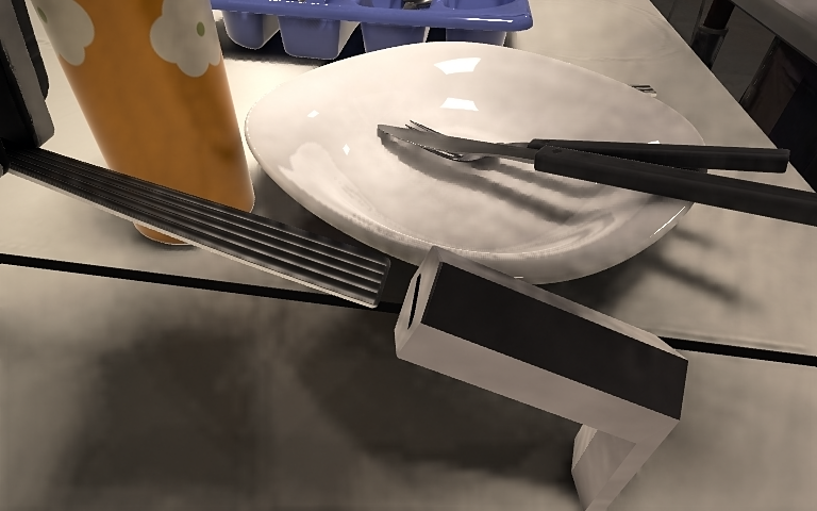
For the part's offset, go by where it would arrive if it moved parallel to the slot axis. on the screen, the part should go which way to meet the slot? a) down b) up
a
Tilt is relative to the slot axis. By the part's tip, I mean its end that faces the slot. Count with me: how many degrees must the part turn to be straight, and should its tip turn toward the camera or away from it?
6 degrees, away from the camera.
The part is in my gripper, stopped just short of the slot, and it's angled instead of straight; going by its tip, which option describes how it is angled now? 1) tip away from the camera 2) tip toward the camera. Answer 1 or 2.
2
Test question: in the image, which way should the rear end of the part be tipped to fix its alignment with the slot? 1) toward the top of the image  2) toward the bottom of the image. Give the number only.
1
